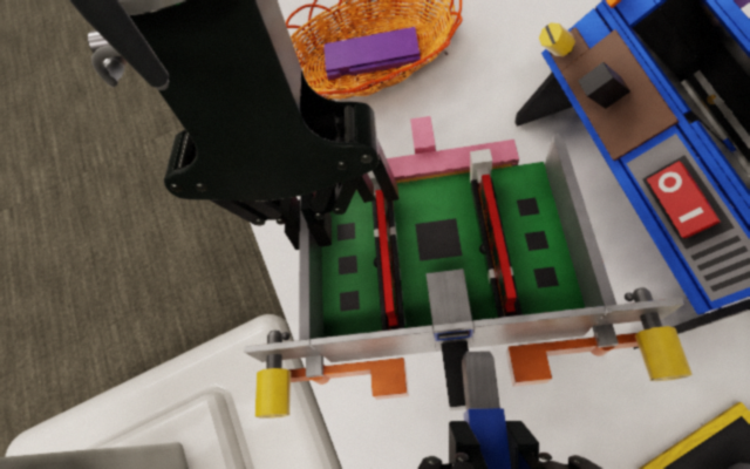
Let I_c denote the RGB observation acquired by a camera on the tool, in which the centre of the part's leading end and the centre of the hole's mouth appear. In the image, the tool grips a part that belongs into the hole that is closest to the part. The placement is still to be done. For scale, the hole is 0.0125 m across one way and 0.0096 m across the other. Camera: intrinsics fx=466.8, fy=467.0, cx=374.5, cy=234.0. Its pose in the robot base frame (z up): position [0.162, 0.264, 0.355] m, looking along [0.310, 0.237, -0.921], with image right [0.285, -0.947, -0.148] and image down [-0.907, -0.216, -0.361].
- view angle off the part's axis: 76 degrees
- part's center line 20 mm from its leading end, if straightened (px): [484, 402]

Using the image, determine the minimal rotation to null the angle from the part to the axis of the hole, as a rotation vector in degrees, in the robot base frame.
[1, -2, 3]
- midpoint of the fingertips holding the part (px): [485, 442]

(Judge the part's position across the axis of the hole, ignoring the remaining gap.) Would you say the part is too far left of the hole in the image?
No

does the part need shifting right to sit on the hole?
no

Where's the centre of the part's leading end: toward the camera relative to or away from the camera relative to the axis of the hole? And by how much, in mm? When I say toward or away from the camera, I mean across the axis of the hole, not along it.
toward, 2 mm
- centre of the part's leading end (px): [476, 353]

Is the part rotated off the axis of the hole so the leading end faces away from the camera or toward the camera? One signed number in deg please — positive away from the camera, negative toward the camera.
2
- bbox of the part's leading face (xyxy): [462, 350, 491, 355]

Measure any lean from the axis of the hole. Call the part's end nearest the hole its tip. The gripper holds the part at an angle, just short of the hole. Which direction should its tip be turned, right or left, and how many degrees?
Left, 3 degrees

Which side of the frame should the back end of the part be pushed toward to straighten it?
Right

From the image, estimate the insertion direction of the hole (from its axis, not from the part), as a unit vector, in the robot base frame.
[0.93, 0.36, -0.09]
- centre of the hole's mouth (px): [453, 335]
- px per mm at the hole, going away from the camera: 0.6

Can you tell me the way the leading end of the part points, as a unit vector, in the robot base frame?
[0.94, 0.31, -0.13]
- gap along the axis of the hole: 9 mm
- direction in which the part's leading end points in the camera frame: [-0.01, -0.88, 0.48]
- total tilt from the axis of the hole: 4 degrees
